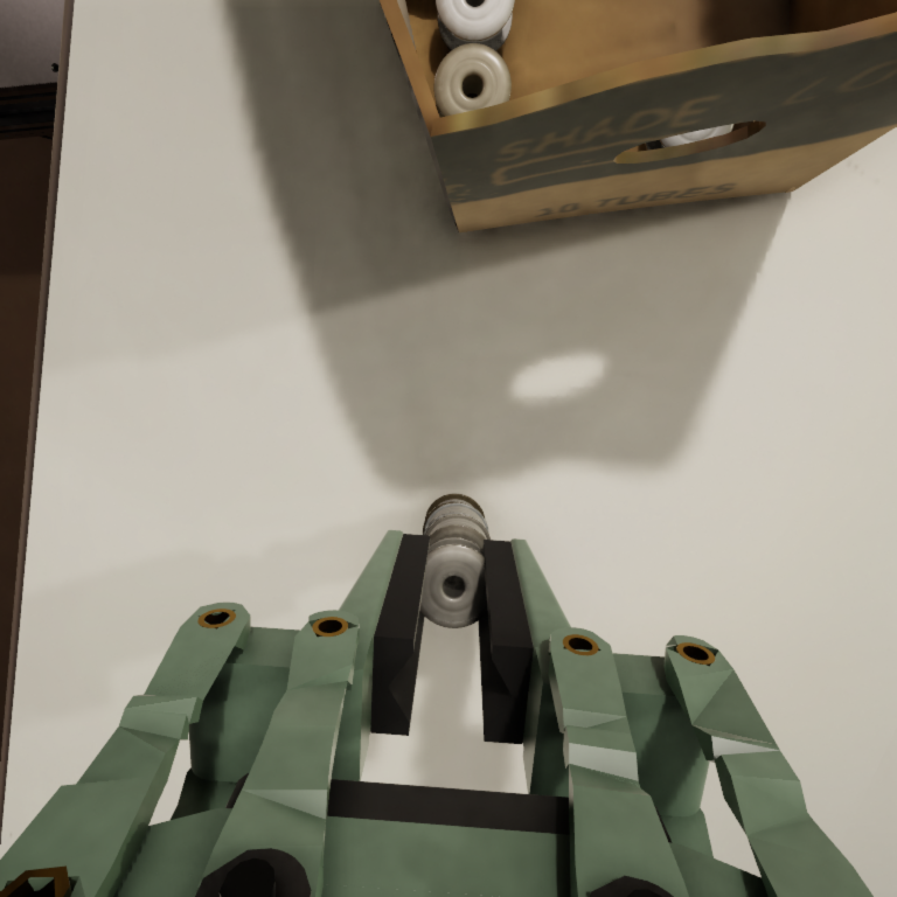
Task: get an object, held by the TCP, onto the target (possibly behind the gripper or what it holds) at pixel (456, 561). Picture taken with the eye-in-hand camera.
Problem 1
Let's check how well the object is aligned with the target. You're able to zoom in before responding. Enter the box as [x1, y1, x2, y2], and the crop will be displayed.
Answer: [360, 490, 500, 630]
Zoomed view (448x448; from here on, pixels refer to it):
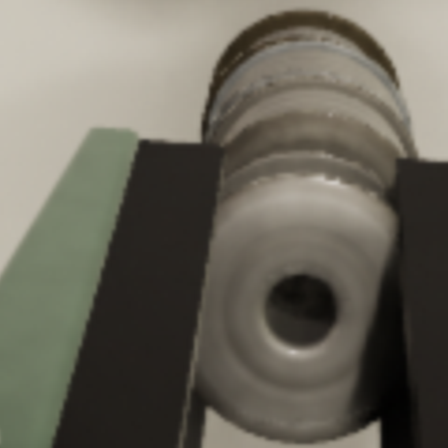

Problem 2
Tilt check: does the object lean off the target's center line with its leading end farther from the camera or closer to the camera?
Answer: Farther

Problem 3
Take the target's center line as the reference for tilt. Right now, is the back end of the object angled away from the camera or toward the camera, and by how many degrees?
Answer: Toward the camera, 10 degrees

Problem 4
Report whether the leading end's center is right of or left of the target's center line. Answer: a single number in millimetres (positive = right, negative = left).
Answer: 0

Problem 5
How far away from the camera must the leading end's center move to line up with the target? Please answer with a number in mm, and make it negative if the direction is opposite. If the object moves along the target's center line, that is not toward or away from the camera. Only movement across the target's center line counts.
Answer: -1

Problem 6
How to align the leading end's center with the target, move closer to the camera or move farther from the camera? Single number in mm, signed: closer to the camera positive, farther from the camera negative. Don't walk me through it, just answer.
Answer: 1

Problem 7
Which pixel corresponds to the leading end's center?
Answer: [301, 273]

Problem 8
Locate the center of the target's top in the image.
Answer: [309, 227]

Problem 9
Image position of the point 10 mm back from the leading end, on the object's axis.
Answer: [301, 305]

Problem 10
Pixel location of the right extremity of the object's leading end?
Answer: [426, 281]

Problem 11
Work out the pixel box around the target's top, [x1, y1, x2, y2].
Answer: [192, 113, 427, 337]

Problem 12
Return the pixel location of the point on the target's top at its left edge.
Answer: [190, 219]

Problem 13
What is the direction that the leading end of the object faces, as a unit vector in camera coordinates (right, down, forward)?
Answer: [0.01, -0.02, 1.00]

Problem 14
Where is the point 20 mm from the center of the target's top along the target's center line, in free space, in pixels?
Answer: [303, 327]

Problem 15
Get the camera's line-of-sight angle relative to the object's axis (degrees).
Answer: 15°

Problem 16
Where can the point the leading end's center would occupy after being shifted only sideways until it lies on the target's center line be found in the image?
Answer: [307, 267]

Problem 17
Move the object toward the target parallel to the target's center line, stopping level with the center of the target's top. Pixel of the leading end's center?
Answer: [304, 232]
